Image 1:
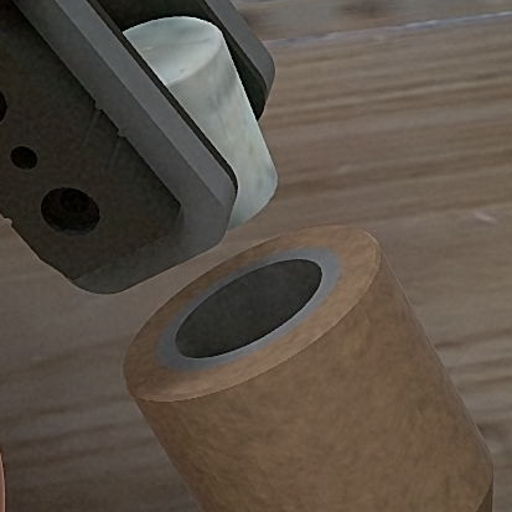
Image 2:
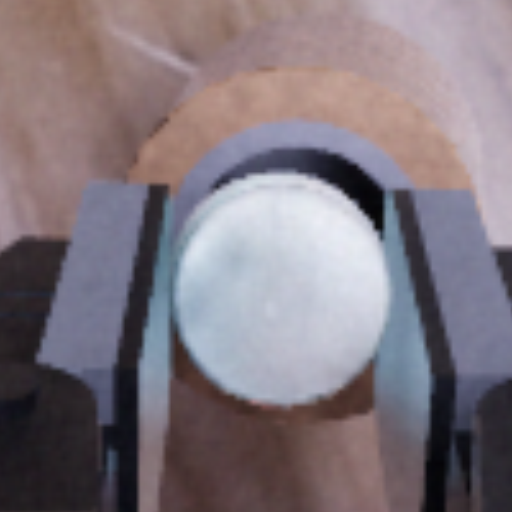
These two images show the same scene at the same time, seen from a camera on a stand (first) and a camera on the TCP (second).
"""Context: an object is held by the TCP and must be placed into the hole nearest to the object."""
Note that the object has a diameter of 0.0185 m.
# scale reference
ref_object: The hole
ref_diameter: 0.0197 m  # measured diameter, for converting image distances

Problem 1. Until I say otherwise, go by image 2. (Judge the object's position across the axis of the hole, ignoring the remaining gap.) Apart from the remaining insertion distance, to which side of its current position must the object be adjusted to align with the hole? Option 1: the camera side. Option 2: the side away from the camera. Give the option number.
2
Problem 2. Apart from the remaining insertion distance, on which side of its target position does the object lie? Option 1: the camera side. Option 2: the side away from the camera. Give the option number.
1
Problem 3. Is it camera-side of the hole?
Yes.
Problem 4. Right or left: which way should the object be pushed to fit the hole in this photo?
It should be pushed to the right.
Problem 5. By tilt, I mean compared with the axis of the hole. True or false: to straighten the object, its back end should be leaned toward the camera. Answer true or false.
false
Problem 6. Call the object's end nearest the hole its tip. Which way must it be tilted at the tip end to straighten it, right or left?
right
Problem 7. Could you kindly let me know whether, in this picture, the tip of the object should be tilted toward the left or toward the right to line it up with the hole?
The tip should be tilted toward the right.
